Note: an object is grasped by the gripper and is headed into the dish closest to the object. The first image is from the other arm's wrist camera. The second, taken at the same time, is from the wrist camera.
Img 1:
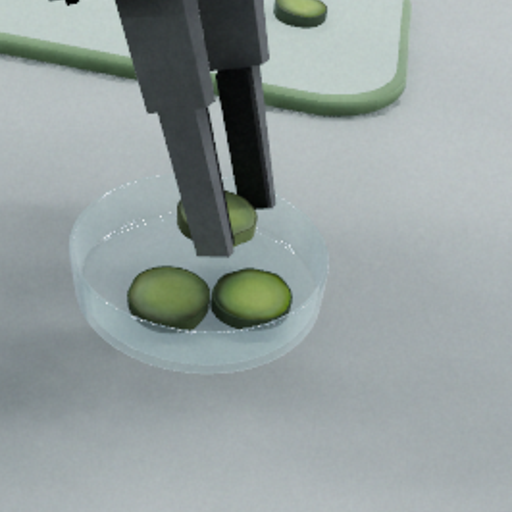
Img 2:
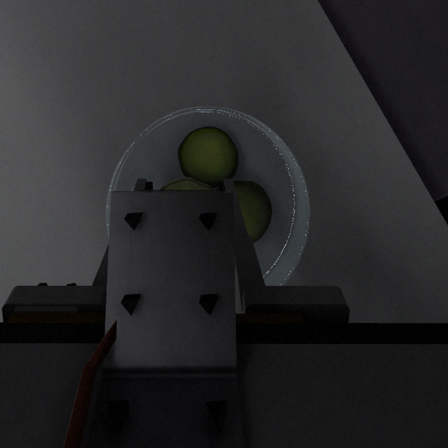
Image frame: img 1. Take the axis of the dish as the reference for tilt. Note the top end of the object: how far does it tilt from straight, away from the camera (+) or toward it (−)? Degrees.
3°

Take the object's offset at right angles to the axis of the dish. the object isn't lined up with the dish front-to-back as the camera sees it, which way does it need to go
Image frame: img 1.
forward, toward the camera

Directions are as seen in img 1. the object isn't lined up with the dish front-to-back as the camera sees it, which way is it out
back, away from the camera

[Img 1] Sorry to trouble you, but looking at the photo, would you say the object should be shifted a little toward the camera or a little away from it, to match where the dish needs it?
toward

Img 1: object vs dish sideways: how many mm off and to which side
6 mm, right

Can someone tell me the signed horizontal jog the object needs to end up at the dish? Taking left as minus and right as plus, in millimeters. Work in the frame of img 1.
-6 mm

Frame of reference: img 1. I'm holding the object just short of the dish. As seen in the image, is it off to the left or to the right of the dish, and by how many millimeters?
To the right, 6 mm

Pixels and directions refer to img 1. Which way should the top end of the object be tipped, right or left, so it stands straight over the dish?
It should be tipped left.
